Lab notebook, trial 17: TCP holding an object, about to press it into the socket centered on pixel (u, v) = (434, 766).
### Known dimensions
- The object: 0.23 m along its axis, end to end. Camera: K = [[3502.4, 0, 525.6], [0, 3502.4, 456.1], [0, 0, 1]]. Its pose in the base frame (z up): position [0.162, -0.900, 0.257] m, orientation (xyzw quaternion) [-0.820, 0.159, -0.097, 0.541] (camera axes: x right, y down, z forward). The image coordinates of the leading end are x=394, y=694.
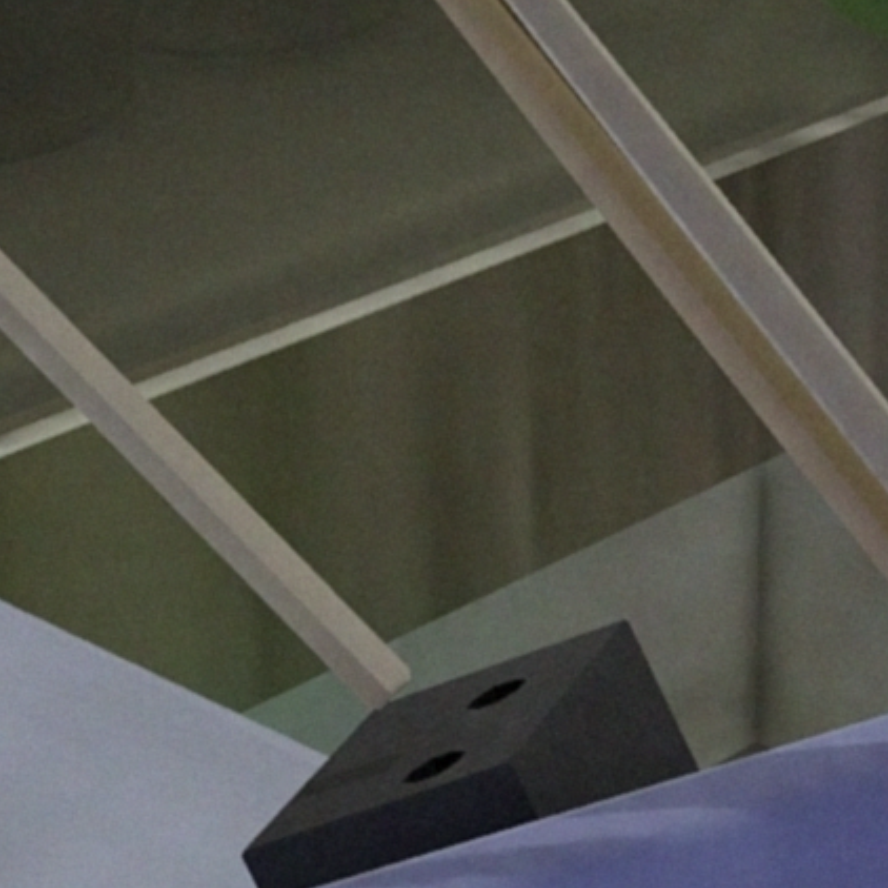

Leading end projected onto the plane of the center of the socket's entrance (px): x=422, y=750
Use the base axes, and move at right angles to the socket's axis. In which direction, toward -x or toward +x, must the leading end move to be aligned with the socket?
-x
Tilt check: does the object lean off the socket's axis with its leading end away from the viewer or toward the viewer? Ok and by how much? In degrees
15 degrees toward
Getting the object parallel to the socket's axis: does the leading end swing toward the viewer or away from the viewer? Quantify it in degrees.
15 degrees away
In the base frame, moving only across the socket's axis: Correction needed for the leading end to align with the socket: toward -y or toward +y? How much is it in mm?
8.9 mm -y
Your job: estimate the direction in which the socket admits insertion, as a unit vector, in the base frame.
[0.32, -0.33, -0.89]
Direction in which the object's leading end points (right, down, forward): [0.70, 0.71, -0.06]
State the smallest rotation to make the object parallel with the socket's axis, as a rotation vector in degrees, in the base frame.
[17, 15, 1]
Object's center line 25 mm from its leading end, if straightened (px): x=298, y=499
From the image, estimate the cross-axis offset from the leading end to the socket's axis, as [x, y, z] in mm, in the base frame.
[-1.8, -8.9, 2.7]
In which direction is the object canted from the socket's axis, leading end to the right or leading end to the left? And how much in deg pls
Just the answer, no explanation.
18 degrees right
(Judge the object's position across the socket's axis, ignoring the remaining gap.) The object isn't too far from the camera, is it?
Yes, it is.
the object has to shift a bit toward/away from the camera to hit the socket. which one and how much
toward, 9.5 mm
